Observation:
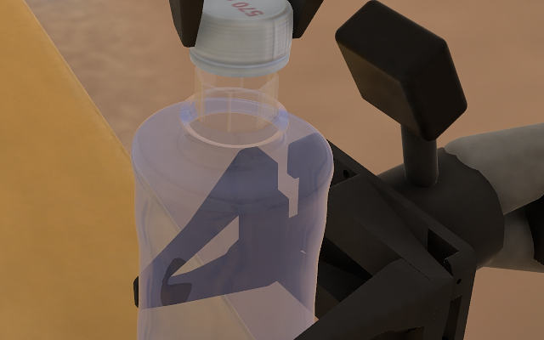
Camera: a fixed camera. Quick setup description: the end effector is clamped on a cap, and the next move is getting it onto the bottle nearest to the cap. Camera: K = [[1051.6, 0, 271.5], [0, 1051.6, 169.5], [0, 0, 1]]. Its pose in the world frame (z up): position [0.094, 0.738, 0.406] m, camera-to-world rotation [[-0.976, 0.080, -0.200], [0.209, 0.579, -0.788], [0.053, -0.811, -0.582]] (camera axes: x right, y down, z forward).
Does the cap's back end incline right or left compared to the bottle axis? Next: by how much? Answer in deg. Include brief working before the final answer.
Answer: Leading end at x=239, y=58
10 mm back along its center line: x=240, y=28
If it were straight, that would be at x=240, y=30
The difference has a component of 0.6 px left
At about 3.16 px/mm, that's 0.6 / 3.16 = 0.2 mm
Its back end leans asin(0.2 / 10) = 1° that way, so its leading end points right
=> left, 1 deg
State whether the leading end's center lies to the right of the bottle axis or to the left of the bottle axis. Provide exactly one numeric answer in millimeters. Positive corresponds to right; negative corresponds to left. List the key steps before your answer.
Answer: Leading end at x=239, y=58, bottle at x=236, y=72
Gap along the axis ≈ 6.2 mm
Pushed straight on, it lands at x=238, y=74
Its miss has a component of 2.3 px right
Scale that way ≈ 3.07 px/mm
Offset = 2.3 / 3.07 = 0.7 mm
=> +0.7
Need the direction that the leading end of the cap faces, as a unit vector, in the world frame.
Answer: [0.01, 0.12, -0.99]
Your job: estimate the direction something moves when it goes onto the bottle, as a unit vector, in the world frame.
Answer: [0.00, 0.00, -1.00]
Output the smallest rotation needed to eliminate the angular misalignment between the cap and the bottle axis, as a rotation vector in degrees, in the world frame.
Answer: [-7, 0, 0]
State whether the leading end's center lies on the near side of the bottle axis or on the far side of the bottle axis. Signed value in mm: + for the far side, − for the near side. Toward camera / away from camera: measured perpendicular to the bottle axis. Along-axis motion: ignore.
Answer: -1.6
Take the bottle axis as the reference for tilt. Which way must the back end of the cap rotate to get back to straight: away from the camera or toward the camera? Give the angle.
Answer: Toward the camera, 7°
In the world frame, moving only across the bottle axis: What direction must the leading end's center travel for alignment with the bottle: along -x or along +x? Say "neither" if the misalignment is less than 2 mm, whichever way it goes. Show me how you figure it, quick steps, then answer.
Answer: Move right ≈ -0.8 mm, along [-0.98, 0.20, 0.00]
Move to the far side ≈ 1.6 mm, along [-0.20, -0.98, 0.00]
x: -0.8 × -0.98 + 1.6 × -0.2 = 0.5 mm
=> neither
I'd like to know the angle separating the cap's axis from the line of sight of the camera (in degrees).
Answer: 67 deg
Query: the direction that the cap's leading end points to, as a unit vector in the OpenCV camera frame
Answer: [-0.03, 0.87, 0.48]
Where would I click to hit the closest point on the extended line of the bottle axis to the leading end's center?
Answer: x=237, y=55
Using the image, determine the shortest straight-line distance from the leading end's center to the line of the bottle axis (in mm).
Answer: 1.8 mm
